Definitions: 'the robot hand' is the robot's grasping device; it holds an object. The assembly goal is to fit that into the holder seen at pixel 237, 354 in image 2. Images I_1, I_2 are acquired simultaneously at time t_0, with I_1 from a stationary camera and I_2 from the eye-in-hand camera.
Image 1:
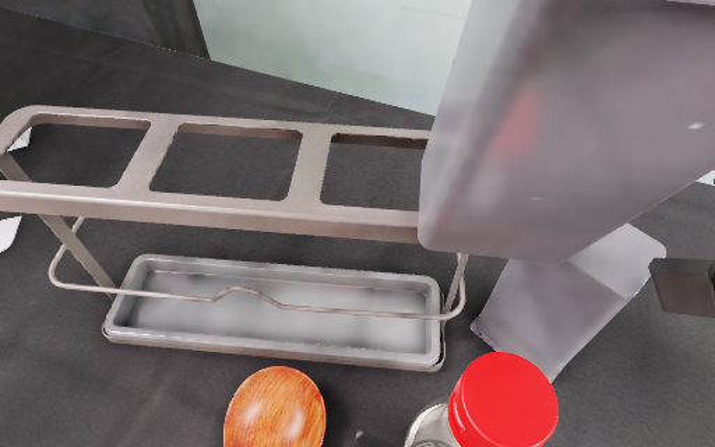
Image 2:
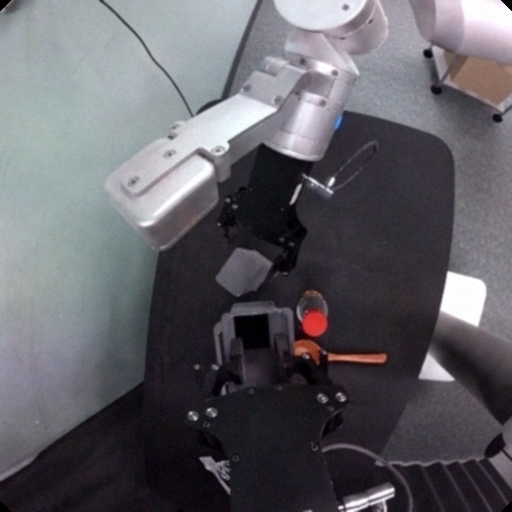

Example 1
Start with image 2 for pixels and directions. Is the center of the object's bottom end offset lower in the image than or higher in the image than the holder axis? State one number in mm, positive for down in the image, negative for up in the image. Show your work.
Leading end at (251, 325), holder at (237, 354)
Gap along the axis ≈ 7.7 mm
Pushed straight in, it lands at (252, 324)
Its miss has a component of 31.1 px up in the image
Scale that way ≈ 0.75 px/mm
Offset = 31.1 / 0.75 = 41.5 mm
Final answer: -41.5
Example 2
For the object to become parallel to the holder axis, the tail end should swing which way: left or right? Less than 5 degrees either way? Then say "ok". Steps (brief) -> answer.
Leading end at (251, 325)
50 mm back along its center line: (254, 334)
If it were straight, that would be at (241, 338)
The difference has a component of 12.7 px right
At about 0.98 px/mm, that's 12.7 / 0.98 = 13.0 mm
Its tail end leans asin(13.0 / 50) = 15° that way, so its leading end points left
Final answer: left
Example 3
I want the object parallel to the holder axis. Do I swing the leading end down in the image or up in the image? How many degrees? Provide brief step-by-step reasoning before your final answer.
Leading end at (251, 325)
50 mm back along its center line: (254, 334)
If it were straight, that would be at (241, 338)
The difference has a component of 3.9 px up in the image
At about 0.94 px/mm, that's 3.9 / 0.94 = 4.1 mm
Its tail end leans asin(4.1 / 50) = 5° that way, so its leading end points down in the image
Final answer: up, 5 degrees
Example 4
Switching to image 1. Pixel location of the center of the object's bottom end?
(492, 206)
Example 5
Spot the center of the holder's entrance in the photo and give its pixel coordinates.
(393, 170)
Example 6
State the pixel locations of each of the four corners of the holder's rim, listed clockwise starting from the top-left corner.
(331, 132), (461, 140), (466, 215), (317, 204)
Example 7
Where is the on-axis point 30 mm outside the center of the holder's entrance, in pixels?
(398, 117)
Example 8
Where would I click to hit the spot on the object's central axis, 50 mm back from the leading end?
(545, 136)
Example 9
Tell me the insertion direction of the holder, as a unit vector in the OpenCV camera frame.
[0.00, 0.61, 0.79]
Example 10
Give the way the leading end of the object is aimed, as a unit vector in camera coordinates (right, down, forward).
[-0.03, 0.37, 0.93]
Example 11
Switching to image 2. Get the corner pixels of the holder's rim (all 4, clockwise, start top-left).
(217, 331), (252, 331), (256, 376), (223, 375)
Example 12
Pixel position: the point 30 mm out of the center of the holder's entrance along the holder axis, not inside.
(230, 363)
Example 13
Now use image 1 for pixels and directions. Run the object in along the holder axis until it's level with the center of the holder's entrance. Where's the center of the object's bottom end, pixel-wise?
(487, 218)
